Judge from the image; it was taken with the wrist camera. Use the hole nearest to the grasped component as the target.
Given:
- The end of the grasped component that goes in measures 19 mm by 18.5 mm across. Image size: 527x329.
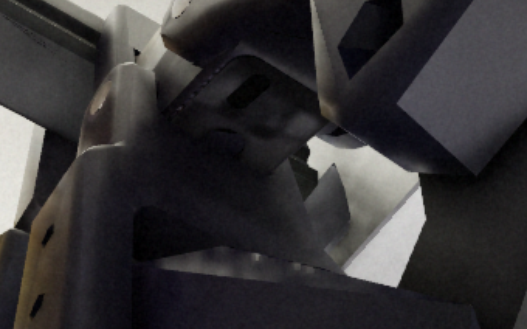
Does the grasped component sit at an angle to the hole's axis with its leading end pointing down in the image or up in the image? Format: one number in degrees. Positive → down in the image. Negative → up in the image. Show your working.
Leading end at [284, 186]
50 mm back along its center line: [62, 71]
If it were straight, that would be at [65, 53]
The difference has a component of 17.6 px down in the image
At about 5.62 px/mm, that's 17.6 / 5.62 = 3.1 mm
Its tail end leans asin(3.1 / 50) = 4° that way, so its leading end points up in the image
So: -4

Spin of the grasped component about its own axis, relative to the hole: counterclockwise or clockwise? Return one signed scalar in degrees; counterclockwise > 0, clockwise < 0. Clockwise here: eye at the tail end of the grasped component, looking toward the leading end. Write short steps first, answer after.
Across its leading end, its midline runs from [256, 220] to [314, 151]
Matched to the hole, that would run from [256, 220] to [313, 151]
So it's rolled about 0°
So: 0

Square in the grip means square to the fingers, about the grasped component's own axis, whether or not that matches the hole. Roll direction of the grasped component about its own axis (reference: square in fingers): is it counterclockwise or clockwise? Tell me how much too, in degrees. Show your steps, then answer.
Across its leading end, its midline runs from [256, 220] to [314, 151]
Square in the fingers, that would run from [256, 221] to [313, 150]
So it's rolled about 2° clockwise
So: clockwise, 2°

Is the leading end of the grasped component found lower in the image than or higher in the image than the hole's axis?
higher

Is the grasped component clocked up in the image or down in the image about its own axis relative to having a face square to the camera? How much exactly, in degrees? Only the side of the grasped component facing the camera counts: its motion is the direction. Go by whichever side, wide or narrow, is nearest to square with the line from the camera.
down, 25°

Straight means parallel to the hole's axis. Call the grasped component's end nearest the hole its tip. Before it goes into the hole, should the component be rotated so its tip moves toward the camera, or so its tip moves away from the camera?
It should be rotated so its tip moves toward the camera.

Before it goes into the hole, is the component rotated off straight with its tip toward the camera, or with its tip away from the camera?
It's rotated with its tip away from the camera.

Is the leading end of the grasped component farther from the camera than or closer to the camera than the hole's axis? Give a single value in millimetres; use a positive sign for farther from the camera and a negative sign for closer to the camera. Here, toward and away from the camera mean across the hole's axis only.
10.8
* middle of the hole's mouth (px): [308, 232]
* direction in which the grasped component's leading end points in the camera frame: [0.82, 0.46, 0.35]
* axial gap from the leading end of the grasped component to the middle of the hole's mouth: 3.9 mm
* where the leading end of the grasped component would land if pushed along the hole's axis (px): [300, 196]
